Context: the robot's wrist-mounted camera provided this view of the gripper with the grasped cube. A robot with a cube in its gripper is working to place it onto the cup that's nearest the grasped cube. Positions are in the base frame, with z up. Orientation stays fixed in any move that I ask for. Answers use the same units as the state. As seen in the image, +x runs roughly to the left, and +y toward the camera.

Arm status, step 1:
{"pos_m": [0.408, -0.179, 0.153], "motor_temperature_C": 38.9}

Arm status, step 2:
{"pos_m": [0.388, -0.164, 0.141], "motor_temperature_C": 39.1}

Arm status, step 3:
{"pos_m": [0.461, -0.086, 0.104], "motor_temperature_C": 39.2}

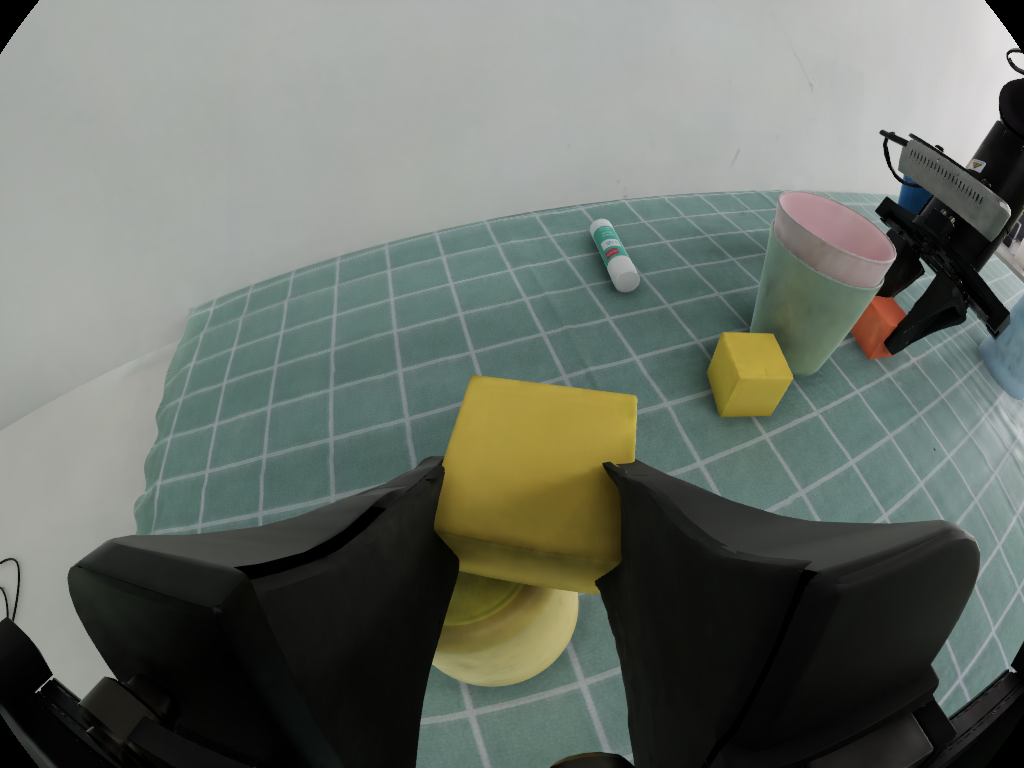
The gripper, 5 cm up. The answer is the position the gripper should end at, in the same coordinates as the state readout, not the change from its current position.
[0.461, -0.086, 0.154]
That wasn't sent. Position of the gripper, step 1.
[0.408, -0.179, 0.153]
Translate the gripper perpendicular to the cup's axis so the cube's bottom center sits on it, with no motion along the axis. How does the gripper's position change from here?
[0.023, 0.001, 0.000]
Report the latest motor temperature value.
39.2 C
